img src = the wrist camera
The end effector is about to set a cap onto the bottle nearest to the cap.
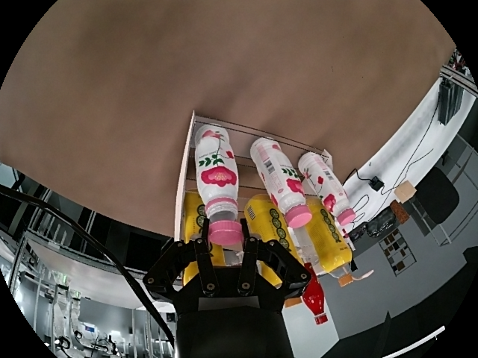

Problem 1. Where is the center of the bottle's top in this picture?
(223, 218)
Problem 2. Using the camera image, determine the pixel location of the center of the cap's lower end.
(225, 229)
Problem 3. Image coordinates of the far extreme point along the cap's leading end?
(226, 237)
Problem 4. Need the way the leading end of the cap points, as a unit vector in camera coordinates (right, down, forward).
[-0.07, -0.70, 0.71]
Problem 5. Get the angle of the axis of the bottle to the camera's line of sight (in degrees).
56°
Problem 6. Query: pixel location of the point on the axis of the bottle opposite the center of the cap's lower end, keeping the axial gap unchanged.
(224, 227)
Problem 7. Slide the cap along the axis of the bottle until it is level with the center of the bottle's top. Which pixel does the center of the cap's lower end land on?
(223, 220)
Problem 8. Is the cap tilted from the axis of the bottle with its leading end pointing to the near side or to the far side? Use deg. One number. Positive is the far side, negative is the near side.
-1
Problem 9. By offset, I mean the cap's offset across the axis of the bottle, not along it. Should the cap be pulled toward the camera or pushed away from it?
pulled
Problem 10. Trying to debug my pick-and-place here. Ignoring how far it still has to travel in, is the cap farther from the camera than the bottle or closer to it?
Farther
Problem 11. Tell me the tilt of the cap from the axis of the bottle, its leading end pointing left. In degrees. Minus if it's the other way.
-7
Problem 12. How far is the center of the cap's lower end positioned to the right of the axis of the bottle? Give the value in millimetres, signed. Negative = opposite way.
0
